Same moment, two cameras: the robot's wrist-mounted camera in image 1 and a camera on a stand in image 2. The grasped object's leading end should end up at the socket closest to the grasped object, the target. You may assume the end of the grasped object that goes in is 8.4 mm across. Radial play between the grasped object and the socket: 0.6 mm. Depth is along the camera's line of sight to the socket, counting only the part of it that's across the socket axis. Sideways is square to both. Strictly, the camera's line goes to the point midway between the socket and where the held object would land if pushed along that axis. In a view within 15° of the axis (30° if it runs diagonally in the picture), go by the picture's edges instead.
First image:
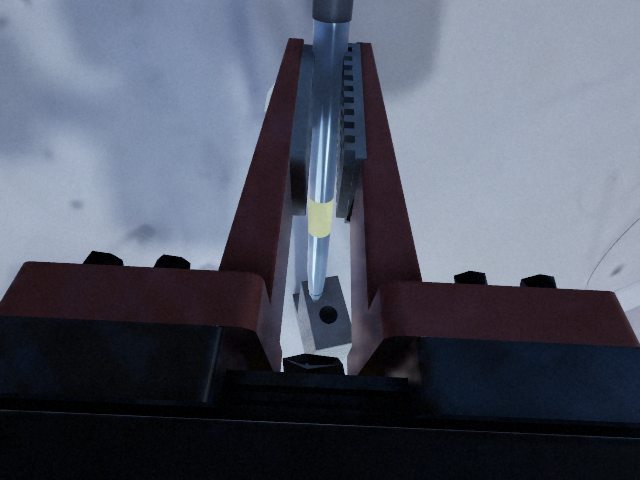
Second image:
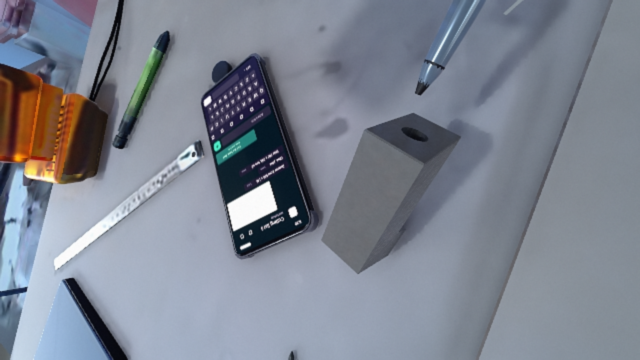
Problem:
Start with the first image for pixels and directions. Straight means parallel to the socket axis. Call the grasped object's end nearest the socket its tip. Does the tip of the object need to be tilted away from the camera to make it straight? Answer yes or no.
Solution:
yes

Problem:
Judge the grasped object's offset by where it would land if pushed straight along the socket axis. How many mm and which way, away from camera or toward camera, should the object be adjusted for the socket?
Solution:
1.1 mm toward the camera.

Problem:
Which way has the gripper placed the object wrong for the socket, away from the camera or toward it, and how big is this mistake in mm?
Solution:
Away from the camera, 1.1 mm.

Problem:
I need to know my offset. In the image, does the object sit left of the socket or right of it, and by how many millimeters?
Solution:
Left of it, 8.5 mm

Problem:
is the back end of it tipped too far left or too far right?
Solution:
left
